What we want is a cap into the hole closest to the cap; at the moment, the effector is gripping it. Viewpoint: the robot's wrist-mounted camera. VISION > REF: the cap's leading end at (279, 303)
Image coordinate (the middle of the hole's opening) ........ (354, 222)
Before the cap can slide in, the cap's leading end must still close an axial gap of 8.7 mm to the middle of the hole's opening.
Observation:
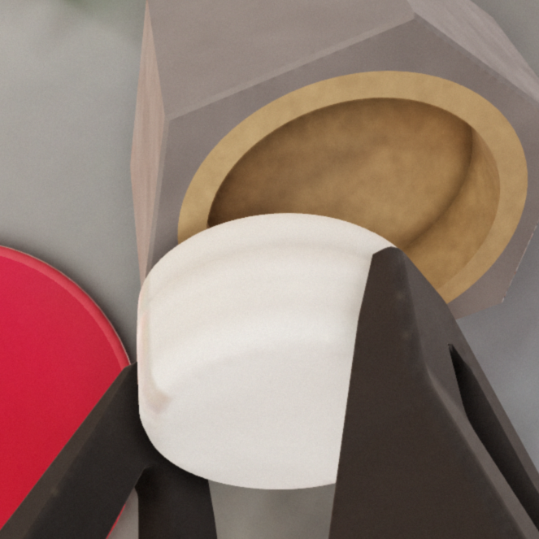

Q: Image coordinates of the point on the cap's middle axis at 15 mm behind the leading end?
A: (285, 391)

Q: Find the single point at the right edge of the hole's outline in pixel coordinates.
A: (499, 178)

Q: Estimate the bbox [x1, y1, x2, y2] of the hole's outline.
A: [206, 97, 500, 325]

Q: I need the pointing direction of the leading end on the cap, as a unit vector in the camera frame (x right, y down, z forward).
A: [-0.02, -0.70, 0.72]

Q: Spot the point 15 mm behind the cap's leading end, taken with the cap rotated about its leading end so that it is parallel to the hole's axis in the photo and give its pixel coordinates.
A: (299, 383)

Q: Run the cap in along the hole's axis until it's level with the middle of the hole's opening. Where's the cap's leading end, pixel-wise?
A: (269, 263)

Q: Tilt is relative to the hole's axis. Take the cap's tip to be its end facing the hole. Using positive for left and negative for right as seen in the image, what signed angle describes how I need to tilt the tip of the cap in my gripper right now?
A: 8°

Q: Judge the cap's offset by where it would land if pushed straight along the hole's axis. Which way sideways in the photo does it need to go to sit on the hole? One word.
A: right

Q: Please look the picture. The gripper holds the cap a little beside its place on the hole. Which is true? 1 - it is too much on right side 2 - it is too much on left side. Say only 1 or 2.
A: 2

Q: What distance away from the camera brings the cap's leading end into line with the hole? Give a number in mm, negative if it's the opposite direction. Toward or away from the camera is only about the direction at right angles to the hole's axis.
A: -3.2

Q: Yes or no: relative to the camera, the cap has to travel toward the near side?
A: Yes

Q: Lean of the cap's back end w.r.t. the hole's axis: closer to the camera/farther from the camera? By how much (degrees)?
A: 4 deg farther

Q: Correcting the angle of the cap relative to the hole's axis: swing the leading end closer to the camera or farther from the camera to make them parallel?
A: farther

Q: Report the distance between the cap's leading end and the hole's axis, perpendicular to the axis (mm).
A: 14.8
